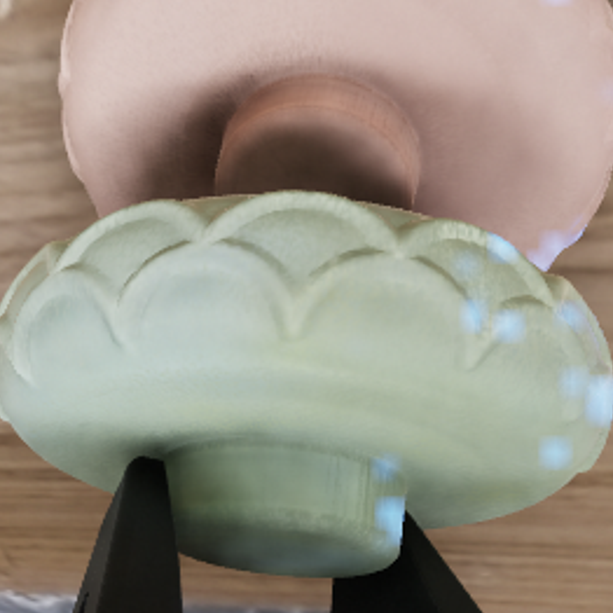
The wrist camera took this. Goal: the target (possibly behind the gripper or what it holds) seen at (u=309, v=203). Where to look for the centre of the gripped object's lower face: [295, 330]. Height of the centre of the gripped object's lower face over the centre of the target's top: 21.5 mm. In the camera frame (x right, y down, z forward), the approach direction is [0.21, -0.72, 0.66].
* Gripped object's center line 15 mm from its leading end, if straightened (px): [275, 425]
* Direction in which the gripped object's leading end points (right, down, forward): [0.11, -0.93, 0.34]
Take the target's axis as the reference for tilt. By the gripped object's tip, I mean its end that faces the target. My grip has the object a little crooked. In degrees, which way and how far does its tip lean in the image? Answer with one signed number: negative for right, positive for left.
7°
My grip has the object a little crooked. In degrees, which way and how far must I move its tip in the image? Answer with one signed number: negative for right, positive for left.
-7°
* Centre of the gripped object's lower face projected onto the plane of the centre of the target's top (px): [320, 219]
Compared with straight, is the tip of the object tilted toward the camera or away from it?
The tip is tilted 22° toward the camera.
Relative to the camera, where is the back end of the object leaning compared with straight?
Away from the camera
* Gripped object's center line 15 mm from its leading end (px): [285, 453]
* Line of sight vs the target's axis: 36 degrees
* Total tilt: 23 degrees
